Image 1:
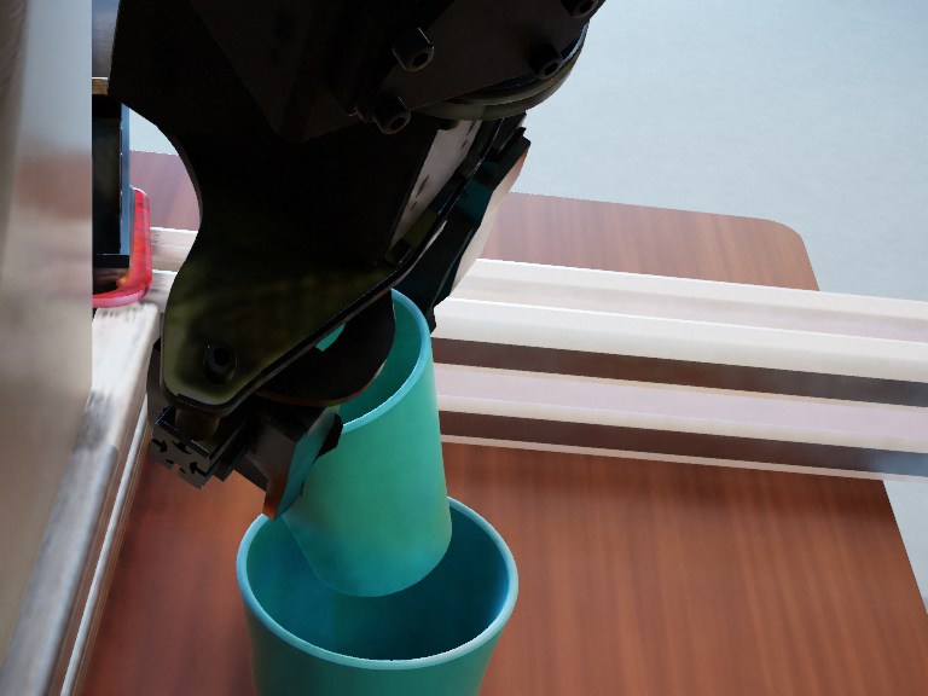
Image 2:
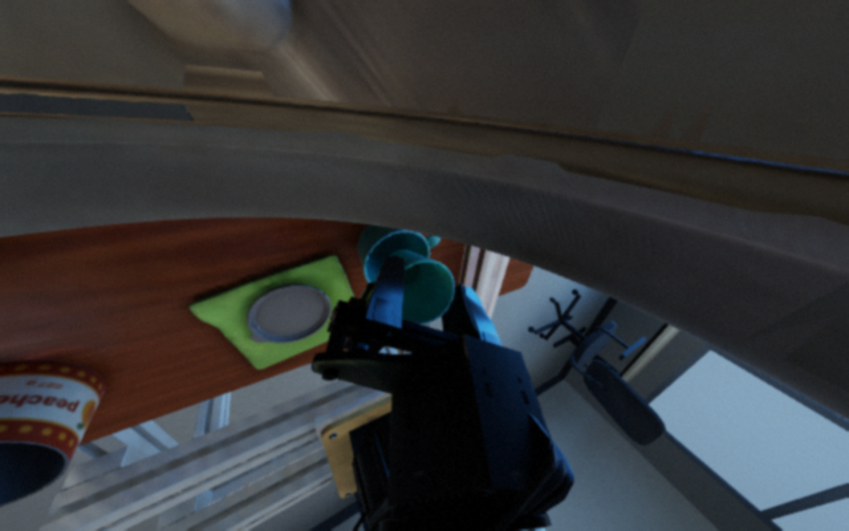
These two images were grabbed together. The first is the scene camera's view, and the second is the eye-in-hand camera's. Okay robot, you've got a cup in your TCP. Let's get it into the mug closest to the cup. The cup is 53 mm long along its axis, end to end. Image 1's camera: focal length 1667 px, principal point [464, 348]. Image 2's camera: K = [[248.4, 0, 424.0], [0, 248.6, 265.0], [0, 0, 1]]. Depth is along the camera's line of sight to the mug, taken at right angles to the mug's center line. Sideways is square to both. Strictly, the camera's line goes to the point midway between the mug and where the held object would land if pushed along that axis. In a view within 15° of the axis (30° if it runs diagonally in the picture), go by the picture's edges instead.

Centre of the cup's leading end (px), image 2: [402, 267]
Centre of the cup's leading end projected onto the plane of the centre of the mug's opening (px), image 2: [398, 263]
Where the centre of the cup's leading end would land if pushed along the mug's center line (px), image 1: [377, 566]
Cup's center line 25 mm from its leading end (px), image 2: [410, 278]
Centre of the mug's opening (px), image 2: [399, 263]
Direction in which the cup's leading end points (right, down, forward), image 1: [0.18, 0.72, 0.67]
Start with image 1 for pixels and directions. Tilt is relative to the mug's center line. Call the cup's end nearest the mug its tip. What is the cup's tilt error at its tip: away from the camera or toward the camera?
The tip is off by 11° away from the camera.
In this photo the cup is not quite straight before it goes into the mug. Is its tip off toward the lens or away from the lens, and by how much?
Away from the lens, 11°
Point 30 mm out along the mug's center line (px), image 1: [392, 449]
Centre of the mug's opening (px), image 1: [379, 565]
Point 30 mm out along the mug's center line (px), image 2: [415, 284]
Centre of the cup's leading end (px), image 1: [380, 540]
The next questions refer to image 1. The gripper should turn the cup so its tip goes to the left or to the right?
So the tip goes to the left.
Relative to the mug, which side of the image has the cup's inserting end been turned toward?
Right
